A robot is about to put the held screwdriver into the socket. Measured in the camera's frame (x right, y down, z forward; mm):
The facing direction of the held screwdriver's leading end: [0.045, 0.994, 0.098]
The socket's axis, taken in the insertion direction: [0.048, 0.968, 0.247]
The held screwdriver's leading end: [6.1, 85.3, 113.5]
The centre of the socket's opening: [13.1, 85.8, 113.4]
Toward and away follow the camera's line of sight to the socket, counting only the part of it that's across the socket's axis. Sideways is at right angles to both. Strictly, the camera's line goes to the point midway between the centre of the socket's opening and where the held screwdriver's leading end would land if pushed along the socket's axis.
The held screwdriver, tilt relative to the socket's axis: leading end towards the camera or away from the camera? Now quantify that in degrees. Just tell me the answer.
9° towards
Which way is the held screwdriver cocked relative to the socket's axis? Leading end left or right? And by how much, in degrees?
0°
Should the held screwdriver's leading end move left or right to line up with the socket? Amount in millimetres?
7 mm right
